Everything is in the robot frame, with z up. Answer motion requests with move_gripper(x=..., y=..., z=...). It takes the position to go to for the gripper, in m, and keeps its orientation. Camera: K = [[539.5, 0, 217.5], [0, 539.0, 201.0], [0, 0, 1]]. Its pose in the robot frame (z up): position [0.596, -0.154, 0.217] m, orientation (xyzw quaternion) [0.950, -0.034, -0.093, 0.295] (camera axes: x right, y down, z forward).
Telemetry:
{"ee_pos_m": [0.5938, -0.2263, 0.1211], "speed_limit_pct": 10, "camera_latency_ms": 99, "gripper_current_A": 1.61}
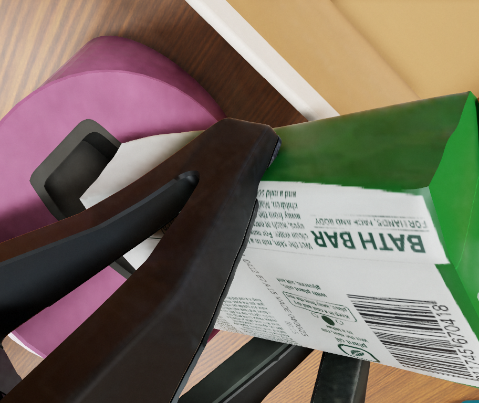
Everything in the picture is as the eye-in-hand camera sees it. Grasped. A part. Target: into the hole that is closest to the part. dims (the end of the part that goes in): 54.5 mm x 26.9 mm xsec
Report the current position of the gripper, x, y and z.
[0.5938, -0.2263, 0.1211]
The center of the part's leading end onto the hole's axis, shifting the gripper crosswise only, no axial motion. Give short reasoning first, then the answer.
Now at [0.5938, -0.2263, 0.1211]
Move by [0.0016, 0.0048, -0.0065]
x: 0.5938 + 0.0016 = 0.5954
y: -0.2263 + 0.0048 = -0.2215
z: 0.1211 - 0.0065 = 0.1146
Answer: move_gripper(x=0.5954, y=-0.2215, z=0.1146)
